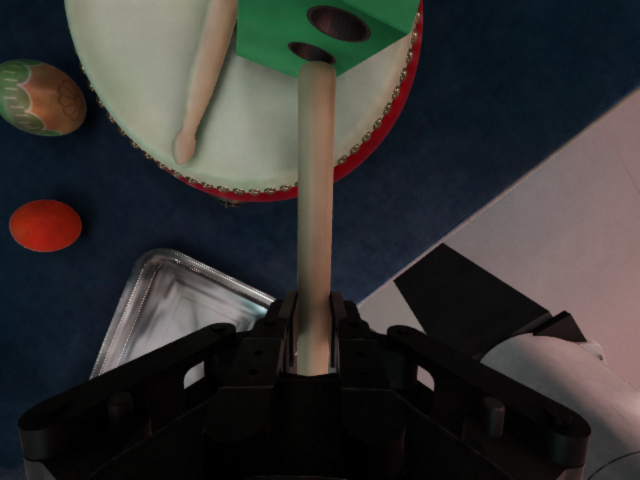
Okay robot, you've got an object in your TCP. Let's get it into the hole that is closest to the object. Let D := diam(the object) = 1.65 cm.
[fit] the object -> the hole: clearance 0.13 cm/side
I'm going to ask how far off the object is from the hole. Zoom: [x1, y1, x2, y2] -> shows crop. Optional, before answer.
[190, 0, 390, 200]
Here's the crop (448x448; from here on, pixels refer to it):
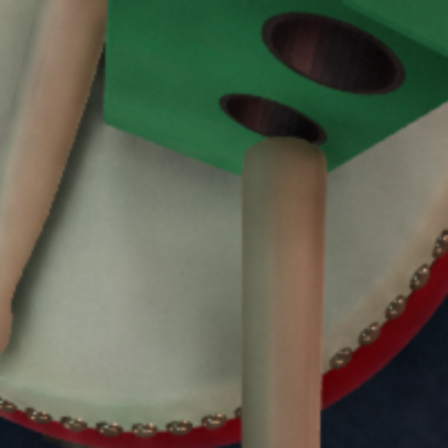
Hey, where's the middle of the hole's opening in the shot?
(273, 121)
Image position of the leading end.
(284, 146)
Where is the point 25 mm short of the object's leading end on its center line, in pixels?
(282, 282)
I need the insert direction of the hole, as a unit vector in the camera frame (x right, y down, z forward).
[0.27, -0.93, -0.24]
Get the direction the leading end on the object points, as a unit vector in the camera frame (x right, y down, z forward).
[0.02, -0.98, -0.21]
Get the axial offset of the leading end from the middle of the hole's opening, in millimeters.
4
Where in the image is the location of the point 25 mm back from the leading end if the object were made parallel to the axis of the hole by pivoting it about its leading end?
(251, 278)
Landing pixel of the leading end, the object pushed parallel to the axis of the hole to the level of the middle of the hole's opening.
(291, 121)
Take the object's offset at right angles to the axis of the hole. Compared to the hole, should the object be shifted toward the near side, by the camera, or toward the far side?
Toward the far side, 4 mm.
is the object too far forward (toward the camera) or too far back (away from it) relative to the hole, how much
too far forward, 4 mm
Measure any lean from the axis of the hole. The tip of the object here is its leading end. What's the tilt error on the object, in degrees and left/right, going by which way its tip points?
15° left
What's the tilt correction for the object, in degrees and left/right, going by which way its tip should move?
15° right
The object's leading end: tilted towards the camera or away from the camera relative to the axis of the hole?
Away
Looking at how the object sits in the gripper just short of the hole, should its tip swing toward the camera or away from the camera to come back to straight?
Its tip should swing 3° toward the camera.
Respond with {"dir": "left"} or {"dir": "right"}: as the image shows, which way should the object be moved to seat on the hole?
{"dir": "left"}
